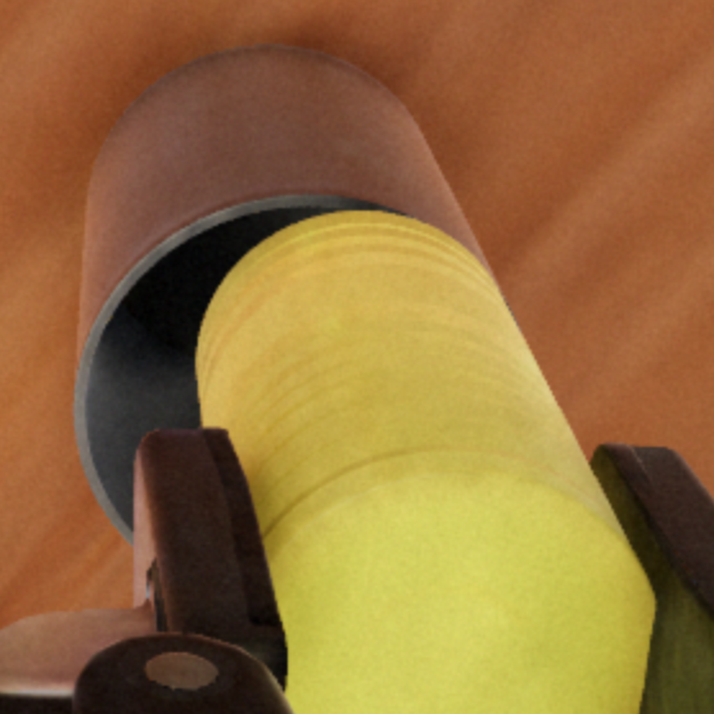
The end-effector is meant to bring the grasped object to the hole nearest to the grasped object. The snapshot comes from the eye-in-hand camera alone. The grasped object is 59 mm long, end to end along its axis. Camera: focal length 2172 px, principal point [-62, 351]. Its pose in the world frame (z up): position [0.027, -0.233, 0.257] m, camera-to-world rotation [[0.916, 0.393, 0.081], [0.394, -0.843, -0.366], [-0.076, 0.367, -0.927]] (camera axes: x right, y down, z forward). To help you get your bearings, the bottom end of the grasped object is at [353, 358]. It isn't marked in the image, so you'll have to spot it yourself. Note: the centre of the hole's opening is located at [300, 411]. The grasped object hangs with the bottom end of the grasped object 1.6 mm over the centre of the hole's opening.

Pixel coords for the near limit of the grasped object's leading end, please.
[319, 214]
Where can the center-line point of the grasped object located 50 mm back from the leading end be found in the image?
[427, 603]
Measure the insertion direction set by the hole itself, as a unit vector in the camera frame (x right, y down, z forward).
[0.08, -0.37, 0.93]
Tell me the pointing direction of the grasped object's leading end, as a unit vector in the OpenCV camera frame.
[0.07, -0.36, 0.93]
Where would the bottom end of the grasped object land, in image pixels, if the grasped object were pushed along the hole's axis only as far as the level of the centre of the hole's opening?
[351, 352]
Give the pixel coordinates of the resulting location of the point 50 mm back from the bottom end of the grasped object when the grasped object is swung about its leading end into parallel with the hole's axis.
[422, 611]
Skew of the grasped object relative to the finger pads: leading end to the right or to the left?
Right
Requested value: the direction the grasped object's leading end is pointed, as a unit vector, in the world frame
[0.00, -0.01, -1.00]
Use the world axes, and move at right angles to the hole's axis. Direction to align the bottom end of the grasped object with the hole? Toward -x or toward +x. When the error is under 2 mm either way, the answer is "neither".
neither
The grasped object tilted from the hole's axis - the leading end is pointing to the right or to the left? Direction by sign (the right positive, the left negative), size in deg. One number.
-1
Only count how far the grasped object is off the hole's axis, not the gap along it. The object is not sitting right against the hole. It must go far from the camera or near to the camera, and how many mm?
Far from the camera, by 4.8 mm.
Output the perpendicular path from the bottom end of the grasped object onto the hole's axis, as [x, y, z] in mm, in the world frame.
[-1.6, -7.5, 0.0]
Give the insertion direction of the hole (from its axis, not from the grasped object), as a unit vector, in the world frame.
[0.00, 0.00, -1.00]
